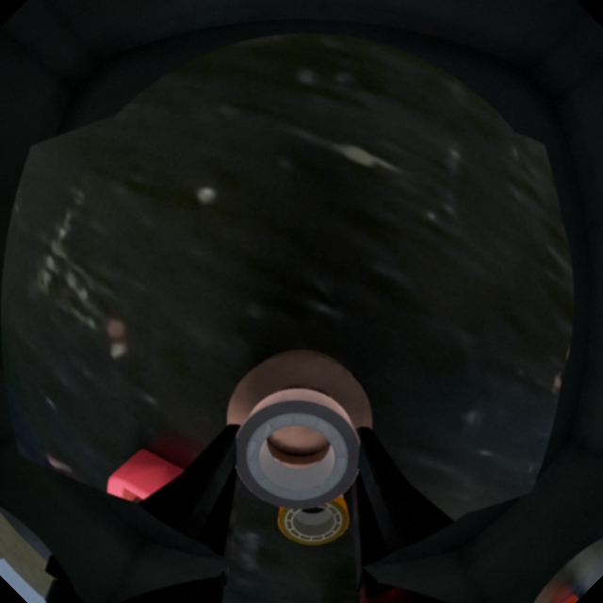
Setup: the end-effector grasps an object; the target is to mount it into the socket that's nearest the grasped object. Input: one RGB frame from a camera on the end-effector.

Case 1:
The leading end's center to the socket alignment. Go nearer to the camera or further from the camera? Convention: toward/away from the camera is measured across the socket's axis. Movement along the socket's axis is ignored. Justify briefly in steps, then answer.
Leading end at (298, 441), socket at (298, 426)
Gap along the axis ≈ 34.4 mm
Pushed straight in, it lands at (300, 416)
Its miss has a component of 10.9 px nearer to the camera
Scale that way ≈ 1.79 px/mm
Offset = 10.9 / 1.79 = 6.1 mm
Answer: further
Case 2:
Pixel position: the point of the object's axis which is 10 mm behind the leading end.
(297, 451)
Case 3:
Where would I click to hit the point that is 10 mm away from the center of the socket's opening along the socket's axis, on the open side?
(298, 433)
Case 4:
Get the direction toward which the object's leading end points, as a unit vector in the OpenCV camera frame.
[0.02, 0.11, 0.99]
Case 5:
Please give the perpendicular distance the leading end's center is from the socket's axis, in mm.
6.1
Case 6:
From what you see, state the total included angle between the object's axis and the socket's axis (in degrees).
0
